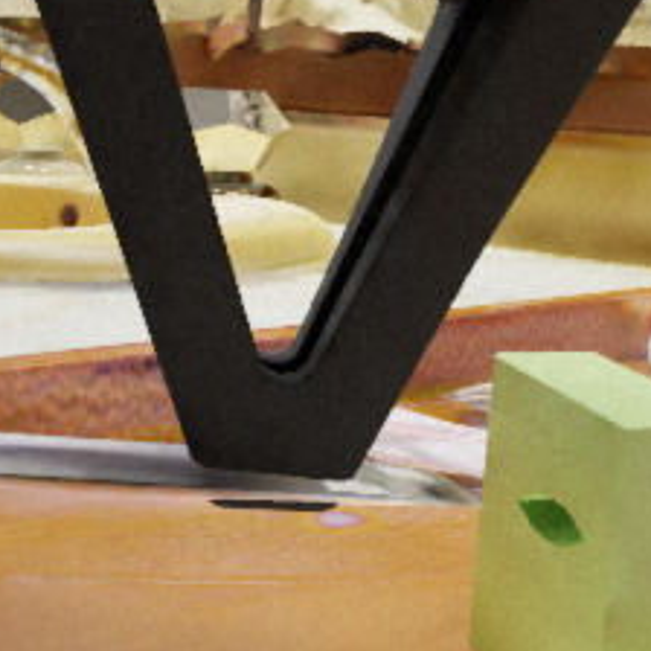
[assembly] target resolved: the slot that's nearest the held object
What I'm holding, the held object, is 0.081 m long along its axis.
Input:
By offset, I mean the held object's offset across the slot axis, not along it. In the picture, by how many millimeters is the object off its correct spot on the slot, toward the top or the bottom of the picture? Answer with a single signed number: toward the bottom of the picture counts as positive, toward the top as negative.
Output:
-4.3 mm
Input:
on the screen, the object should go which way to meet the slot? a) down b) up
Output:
a
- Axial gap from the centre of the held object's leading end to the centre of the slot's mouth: 12.2 mm
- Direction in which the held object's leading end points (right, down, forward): [0.96, 0.06, 0.26]
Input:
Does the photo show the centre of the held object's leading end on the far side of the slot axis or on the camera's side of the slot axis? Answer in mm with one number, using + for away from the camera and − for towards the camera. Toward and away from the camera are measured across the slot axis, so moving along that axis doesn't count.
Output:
-3.0
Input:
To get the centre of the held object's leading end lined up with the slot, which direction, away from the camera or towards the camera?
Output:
Away
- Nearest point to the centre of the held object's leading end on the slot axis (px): [455, 525]
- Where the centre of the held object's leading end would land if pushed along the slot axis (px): [558, 482]
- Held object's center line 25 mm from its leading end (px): [247, 474]
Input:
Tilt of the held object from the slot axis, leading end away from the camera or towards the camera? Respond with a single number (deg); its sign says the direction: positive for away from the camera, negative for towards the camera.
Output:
-4
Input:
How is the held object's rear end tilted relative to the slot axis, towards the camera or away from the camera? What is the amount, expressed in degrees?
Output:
Away, 4°
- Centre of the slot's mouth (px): [549, 519]
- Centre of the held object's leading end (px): [463, 487]
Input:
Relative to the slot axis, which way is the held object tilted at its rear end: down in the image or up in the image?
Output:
Up
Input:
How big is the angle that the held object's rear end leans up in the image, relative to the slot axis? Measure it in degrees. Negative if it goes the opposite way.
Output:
6
